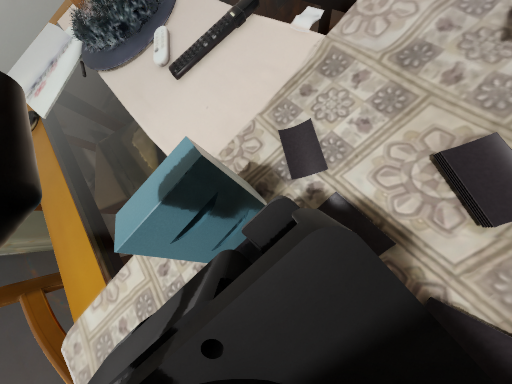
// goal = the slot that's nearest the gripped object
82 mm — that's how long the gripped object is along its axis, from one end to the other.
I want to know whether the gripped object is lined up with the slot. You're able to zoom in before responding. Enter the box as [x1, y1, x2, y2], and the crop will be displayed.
[170, 170, 270, 270]
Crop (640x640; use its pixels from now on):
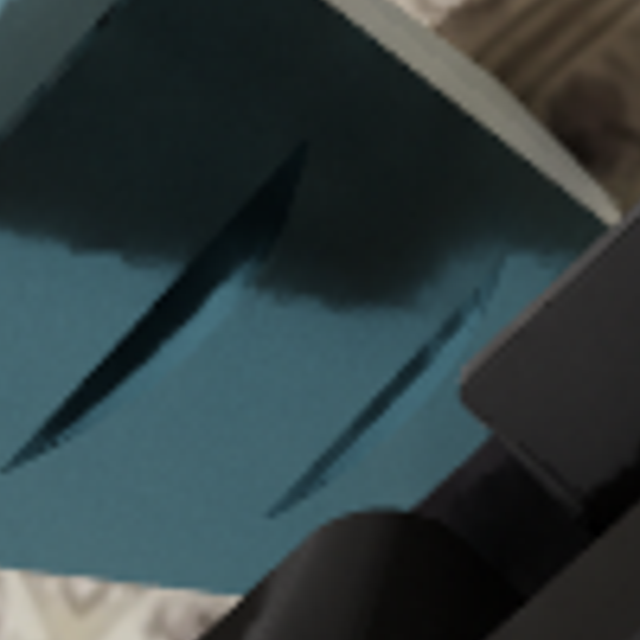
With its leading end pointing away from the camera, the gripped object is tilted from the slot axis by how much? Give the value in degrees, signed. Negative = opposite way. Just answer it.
-7
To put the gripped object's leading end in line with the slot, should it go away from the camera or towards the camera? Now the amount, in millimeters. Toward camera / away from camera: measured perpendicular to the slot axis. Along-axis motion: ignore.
1.4 mm away
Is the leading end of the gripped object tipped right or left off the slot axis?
Left
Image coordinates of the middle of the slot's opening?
x=399, y=400
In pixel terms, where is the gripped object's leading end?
x=485, y=426
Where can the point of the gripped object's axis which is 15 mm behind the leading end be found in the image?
x=548, y=509
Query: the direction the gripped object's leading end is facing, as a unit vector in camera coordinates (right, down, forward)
[-0.60, -0.59, 0.55]
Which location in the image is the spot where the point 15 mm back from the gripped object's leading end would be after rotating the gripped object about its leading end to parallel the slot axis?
x=541, y=508
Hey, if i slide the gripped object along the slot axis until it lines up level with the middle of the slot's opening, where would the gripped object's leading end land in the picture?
x=441, y=364
